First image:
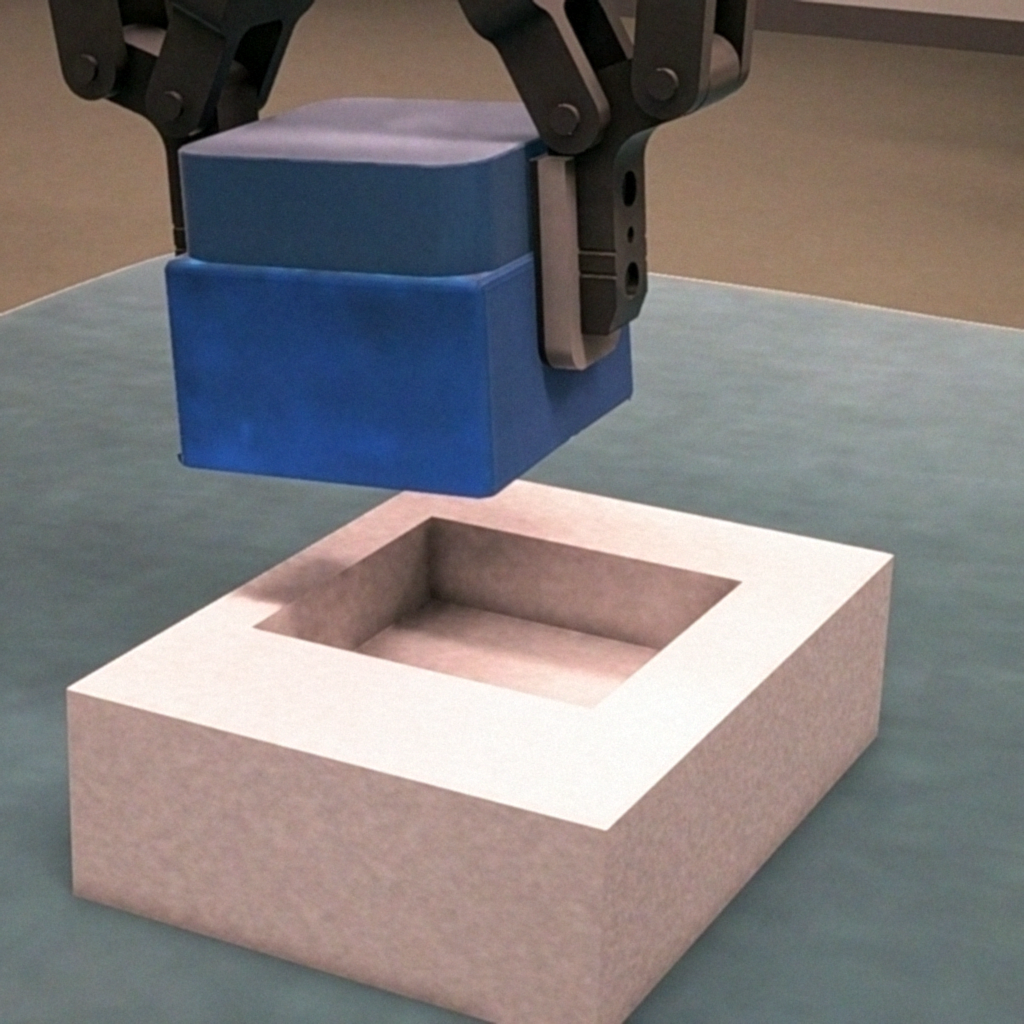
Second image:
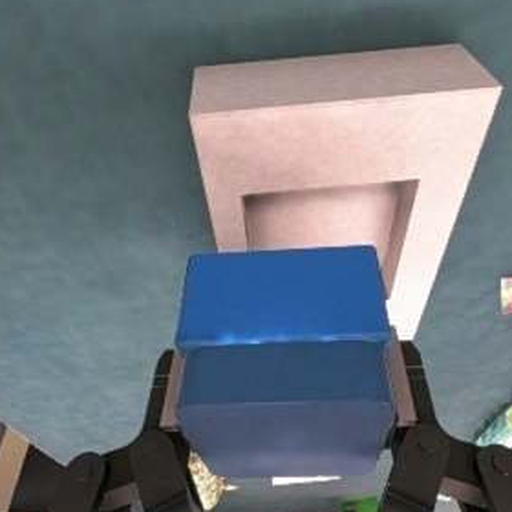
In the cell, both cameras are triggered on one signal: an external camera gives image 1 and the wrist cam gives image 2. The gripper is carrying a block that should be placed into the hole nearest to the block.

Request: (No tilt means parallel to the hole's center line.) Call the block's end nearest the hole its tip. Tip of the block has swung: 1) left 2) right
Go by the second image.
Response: 2
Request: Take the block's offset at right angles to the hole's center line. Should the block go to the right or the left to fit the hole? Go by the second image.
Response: It should go to the right.
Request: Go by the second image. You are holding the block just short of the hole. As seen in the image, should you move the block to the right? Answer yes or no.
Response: Yes
